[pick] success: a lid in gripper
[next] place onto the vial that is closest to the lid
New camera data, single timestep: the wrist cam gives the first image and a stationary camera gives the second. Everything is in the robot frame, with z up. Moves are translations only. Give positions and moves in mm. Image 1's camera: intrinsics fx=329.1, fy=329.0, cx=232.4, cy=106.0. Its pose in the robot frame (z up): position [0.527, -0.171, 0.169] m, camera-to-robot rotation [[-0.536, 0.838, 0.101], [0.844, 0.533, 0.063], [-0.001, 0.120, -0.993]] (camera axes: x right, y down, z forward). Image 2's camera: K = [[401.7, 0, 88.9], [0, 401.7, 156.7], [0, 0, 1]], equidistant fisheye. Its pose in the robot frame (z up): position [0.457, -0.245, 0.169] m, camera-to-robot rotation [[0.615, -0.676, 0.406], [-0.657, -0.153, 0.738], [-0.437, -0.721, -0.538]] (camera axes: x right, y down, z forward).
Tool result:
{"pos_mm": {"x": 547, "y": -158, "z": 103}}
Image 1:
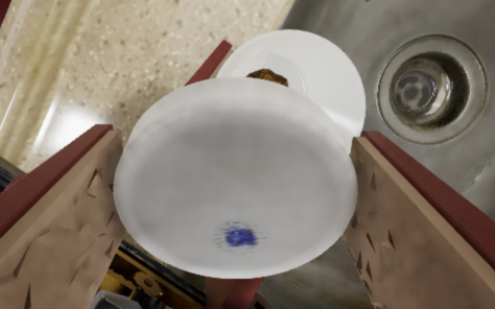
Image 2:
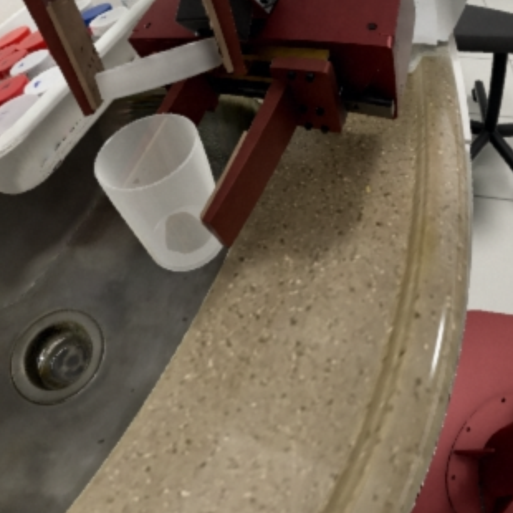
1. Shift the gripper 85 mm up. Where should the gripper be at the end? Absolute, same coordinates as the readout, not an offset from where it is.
{"x": 547, "y": -158, "z": 188}
